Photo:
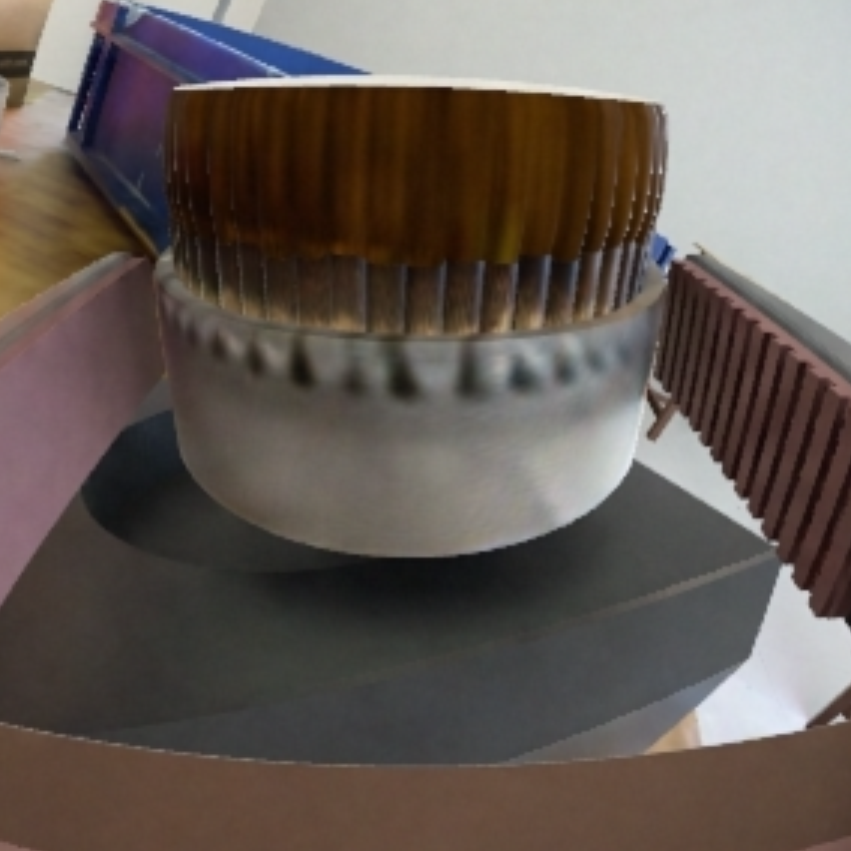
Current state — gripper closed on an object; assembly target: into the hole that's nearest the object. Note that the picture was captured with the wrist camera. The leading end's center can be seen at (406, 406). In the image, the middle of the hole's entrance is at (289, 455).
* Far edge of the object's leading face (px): (391, 322)
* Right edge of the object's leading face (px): (619, 403)
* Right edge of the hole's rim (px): (495, 454)
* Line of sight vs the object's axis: 61°
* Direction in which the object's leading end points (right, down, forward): [-0.03, 0.86, 0.51]
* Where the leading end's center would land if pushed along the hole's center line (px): (404, 479)
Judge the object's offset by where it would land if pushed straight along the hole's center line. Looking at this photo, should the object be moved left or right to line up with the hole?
It should be moved left.
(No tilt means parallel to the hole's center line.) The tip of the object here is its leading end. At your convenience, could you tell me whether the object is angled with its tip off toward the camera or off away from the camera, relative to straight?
Away
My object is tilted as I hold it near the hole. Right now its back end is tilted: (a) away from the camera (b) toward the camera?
b
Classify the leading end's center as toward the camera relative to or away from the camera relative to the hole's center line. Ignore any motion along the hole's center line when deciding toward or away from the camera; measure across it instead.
Toward
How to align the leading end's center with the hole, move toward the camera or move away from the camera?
Away
